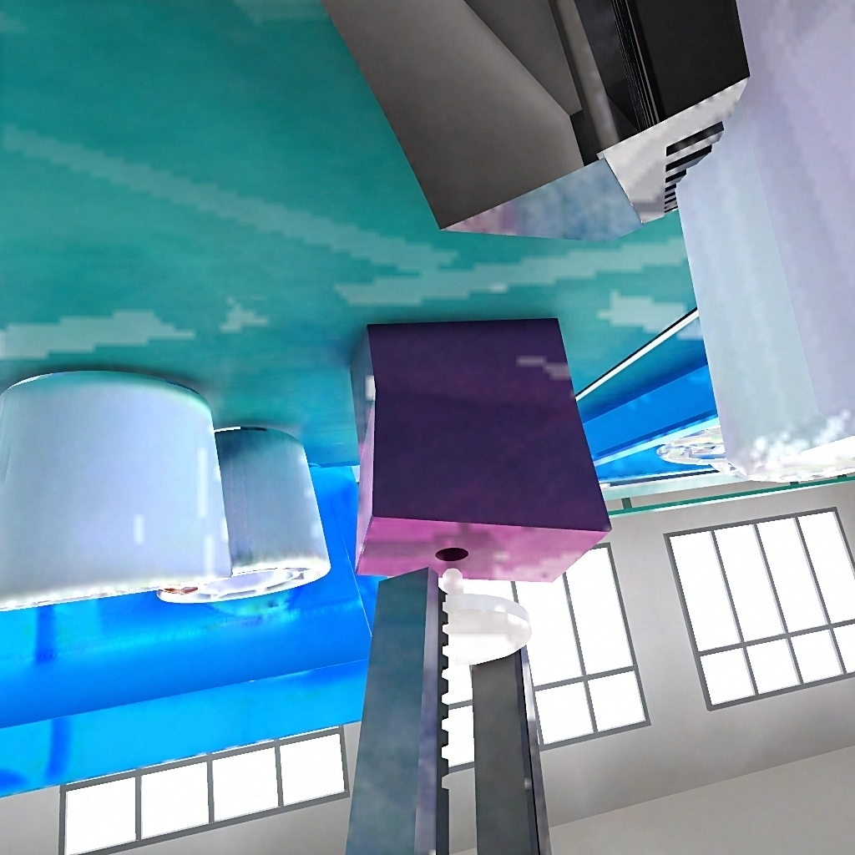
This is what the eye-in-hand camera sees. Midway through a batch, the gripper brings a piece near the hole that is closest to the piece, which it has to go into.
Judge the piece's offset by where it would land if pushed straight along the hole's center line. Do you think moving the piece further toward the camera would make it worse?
No

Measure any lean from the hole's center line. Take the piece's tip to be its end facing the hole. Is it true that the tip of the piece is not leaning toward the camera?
Yes
